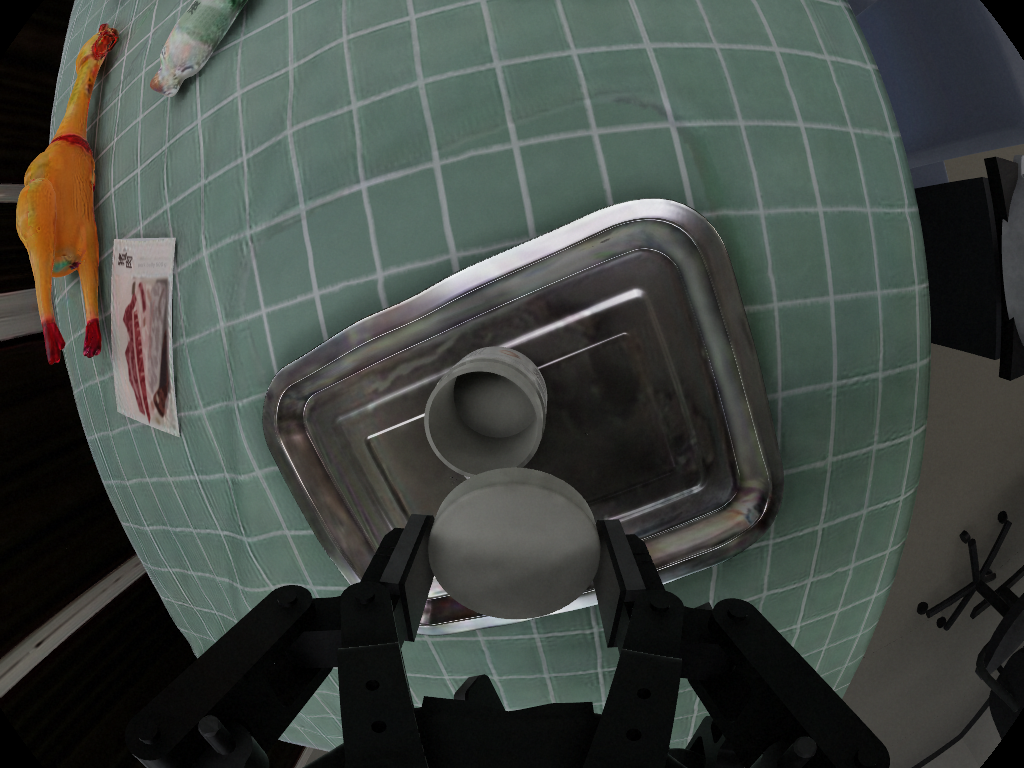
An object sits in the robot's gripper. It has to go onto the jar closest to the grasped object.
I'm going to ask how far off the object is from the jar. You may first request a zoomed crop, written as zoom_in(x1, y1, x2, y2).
zoom_in(310, 340, 660, 690)
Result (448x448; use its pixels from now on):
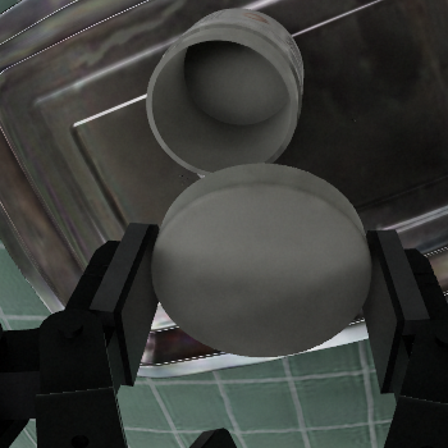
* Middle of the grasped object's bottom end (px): (262, 255)
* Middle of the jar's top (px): (220, 109)
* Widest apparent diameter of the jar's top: 153 px
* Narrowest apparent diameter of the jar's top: 142 px
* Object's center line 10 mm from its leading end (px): (261, 279)
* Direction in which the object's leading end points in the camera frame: [0.03, -0.24, 0.97]
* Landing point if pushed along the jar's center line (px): (271, 192)
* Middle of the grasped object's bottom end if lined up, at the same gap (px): (196, 157)
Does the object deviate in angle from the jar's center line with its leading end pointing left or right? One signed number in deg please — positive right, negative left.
-4
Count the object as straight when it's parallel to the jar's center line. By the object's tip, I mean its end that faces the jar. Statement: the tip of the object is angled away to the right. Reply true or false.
false
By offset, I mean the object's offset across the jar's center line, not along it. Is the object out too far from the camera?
Yes
